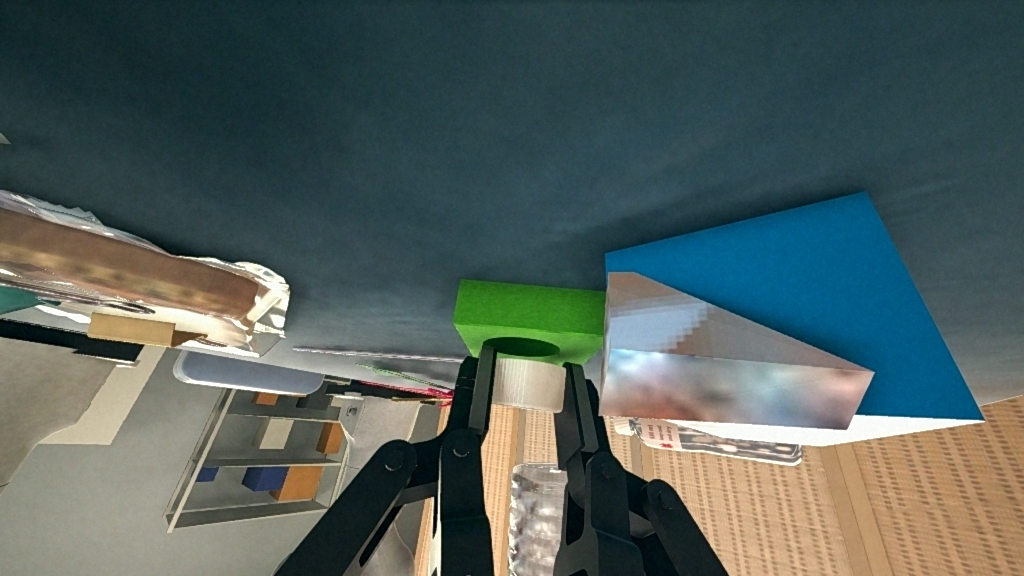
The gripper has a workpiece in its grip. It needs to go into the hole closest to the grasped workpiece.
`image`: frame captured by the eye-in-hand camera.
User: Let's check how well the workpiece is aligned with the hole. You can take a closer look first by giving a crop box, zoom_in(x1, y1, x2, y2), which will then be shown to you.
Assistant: zoom_in(430, 260, 610, 440)
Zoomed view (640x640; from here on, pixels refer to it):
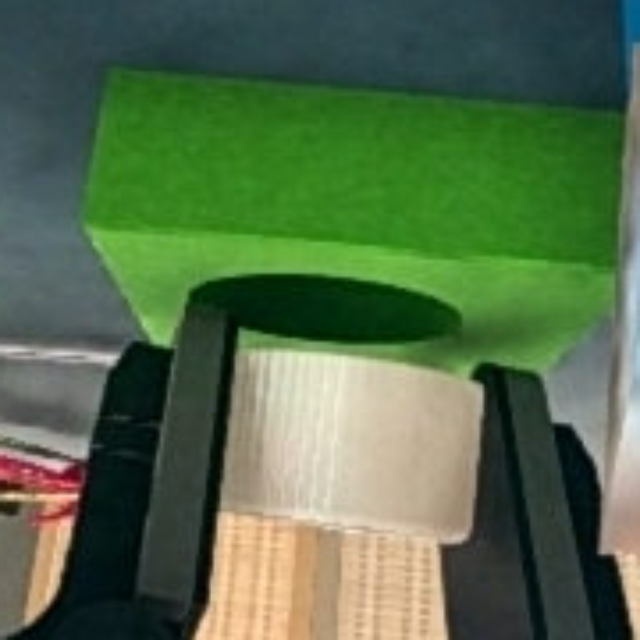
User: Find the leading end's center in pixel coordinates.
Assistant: (349, 373)
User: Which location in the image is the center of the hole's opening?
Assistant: (324, 312)
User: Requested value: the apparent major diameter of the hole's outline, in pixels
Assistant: 277 px
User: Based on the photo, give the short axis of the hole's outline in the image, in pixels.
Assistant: 67 px
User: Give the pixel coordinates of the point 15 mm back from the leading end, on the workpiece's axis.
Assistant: (336, 502)
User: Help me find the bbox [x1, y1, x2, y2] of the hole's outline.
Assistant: [187, 273, 463, 344]
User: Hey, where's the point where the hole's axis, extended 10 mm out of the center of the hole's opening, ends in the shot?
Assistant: (317, 395)
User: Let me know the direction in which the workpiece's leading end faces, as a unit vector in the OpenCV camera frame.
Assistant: [0.12, -0.93, 0.36]
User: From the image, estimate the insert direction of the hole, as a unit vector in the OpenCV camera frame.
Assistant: [0.09, -0.90, 0.42]
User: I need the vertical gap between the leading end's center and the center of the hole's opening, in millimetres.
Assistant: 6 mm
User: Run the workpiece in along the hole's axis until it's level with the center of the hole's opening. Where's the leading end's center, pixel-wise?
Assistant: (353, 321)
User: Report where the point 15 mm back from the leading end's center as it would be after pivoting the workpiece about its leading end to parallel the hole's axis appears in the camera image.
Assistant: (340, 502)
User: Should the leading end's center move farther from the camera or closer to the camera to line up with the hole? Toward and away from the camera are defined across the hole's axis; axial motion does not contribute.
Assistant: closer
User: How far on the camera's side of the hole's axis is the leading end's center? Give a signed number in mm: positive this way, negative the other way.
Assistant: -3
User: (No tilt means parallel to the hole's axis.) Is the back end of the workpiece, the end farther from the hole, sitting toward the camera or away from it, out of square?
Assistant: Away from it
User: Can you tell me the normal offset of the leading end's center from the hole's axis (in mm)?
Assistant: 5 mm
